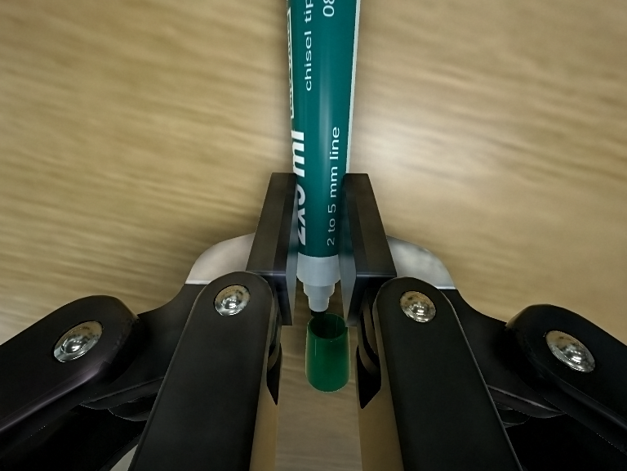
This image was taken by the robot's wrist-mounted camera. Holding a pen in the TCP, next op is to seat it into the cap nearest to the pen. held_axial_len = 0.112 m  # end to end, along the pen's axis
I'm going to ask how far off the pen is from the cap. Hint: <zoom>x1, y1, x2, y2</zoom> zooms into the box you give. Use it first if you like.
<zoom>250, 230, 380, 360</zoom>
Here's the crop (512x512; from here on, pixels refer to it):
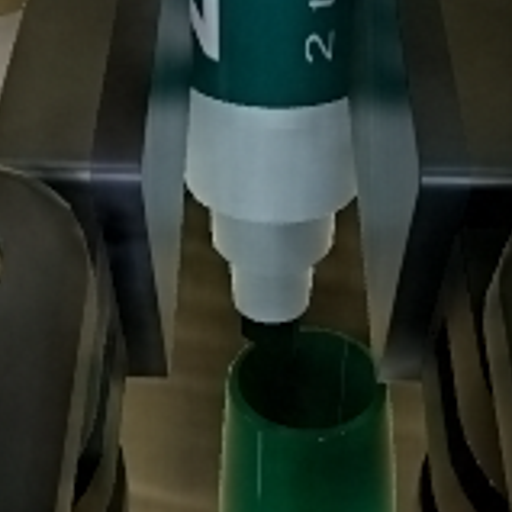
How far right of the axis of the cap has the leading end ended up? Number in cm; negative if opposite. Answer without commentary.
-0.3
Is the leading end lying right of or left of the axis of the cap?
Left
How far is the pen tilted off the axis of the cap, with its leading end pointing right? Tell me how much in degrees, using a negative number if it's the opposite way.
-1
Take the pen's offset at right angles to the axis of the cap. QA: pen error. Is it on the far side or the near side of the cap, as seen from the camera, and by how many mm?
Far side, 1 mm
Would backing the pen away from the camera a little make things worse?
Yes
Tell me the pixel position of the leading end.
(280, 351)
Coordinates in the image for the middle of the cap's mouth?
(307, 377)
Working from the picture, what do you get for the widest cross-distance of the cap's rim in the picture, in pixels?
140 px
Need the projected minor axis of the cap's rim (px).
97 px
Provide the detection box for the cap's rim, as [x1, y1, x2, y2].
[238, 331, 377, 429]
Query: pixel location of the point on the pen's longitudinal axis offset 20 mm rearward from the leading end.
(284, 171)
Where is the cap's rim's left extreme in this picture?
(237, 376)
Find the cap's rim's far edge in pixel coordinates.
(306, 331)
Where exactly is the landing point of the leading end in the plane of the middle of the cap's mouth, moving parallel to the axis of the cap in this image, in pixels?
(280, 367)
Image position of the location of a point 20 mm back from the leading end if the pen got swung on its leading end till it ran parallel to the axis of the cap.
(278, 169)
